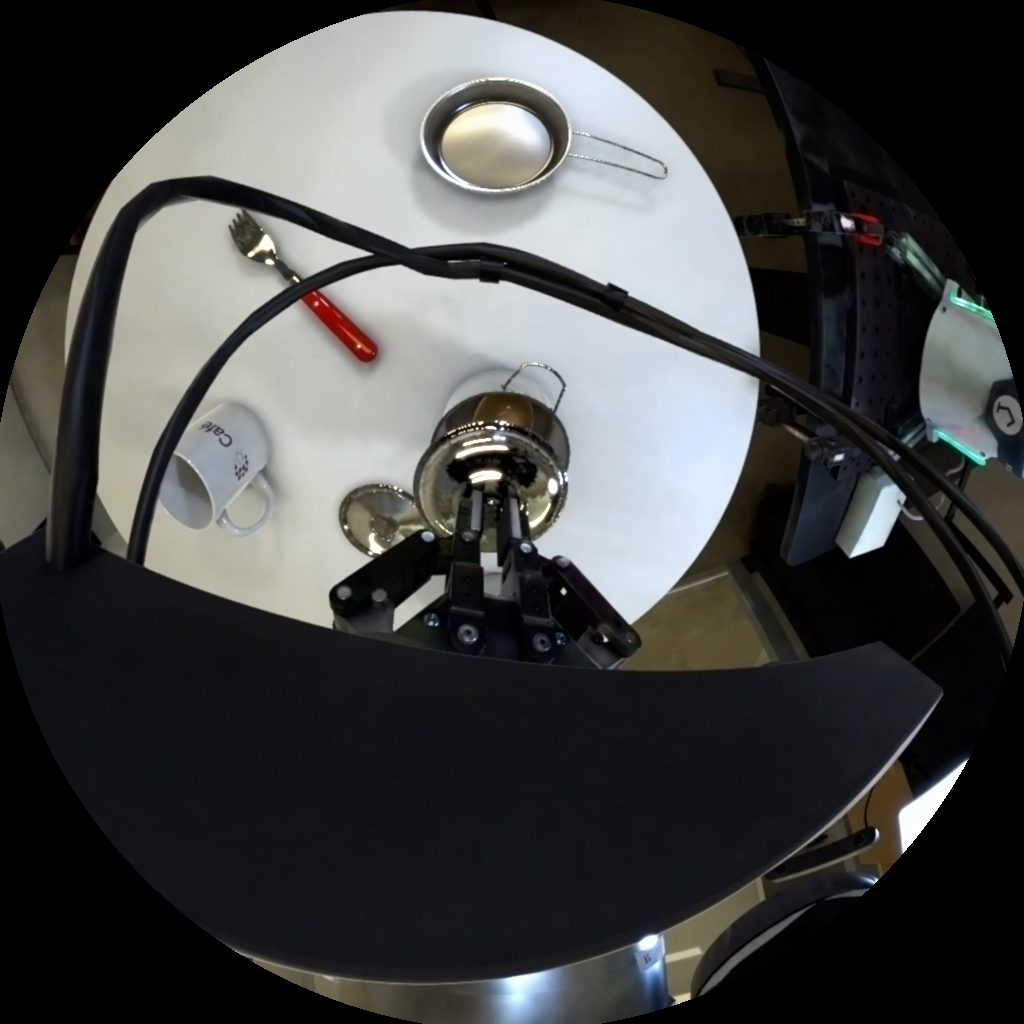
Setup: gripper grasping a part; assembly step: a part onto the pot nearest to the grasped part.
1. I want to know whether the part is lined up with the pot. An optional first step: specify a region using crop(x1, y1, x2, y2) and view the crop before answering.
crop(350, 340, 620, 610)
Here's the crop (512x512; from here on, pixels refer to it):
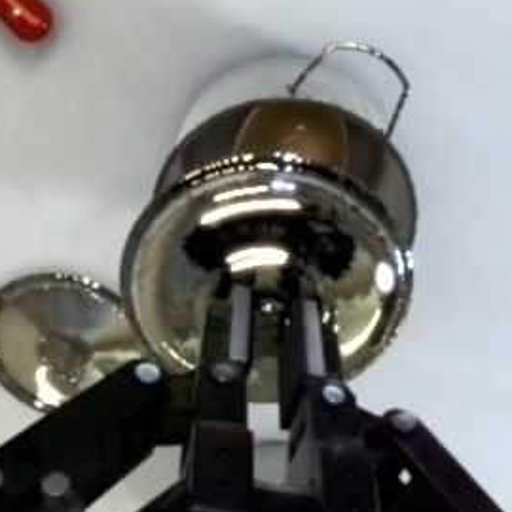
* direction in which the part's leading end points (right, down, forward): [-0.05, -0.58, 0.81]
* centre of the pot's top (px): (284, 225)
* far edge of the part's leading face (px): (268, 402)
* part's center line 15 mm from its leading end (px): (266, 319)
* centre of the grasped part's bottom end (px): (266, 292)
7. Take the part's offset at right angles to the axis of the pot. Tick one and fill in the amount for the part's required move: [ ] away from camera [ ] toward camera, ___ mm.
Toward camera, 9.0 mm
